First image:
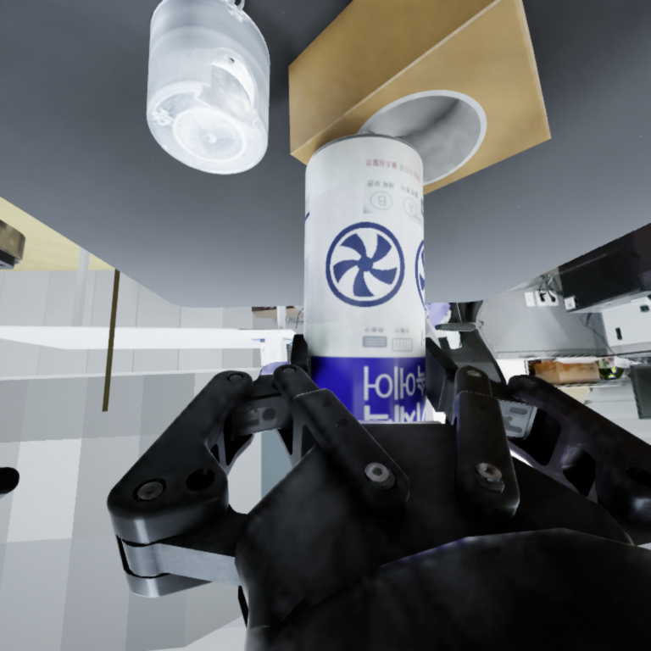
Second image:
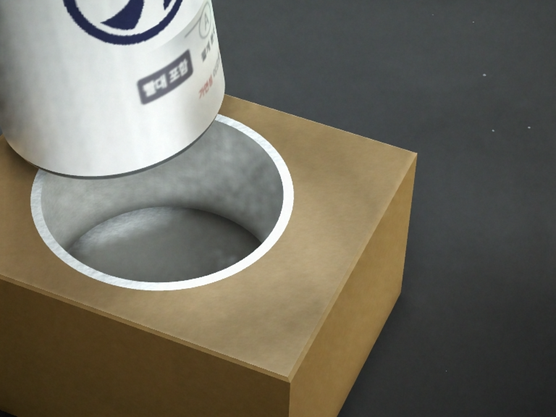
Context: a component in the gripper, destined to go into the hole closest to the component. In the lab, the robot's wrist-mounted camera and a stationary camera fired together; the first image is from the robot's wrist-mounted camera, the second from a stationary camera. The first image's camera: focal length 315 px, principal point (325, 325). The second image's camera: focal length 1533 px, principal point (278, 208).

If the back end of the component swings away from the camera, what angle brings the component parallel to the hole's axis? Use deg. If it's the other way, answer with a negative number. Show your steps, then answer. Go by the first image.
Leading end at (362, 169)
50 mm back along its center line: (362, 262)
If it were straight, that would be at (369, 258)
The difference has a component of 3.9 px away from the camera
At about 0.77 px/mm, that's 3.9 / 0.77 = 5.1 mm
Its back end leans asin(5.1 / 50) = 6° that way, so its leading end points towards the camera
Final answer: -6

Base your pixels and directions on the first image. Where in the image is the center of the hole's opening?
(414, 149)

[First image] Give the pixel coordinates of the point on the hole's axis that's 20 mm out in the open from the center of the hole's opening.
(418, 183)

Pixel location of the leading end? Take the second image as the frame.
(113, 104)

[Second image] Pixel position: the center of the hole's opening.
(162, 192)

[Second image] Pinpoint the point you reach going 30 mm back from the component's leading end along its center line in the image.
(92, 15)

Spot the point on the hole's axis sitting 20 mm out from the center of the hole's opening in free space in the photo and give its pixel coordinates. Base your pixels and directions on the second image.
(160, 135)

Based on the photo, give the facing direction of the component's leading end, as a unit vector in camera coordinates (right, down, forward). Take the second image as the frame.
[0.10, 0.70, 0.71]

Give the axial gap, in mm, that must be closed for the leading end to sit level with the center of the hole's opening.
8.9 mm

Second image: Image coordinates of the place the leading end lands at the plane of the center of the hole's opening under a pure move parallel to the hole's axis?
(115, 129)

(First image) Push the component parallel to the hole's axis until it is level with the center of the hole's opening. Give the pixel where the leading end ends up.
(361, 155)
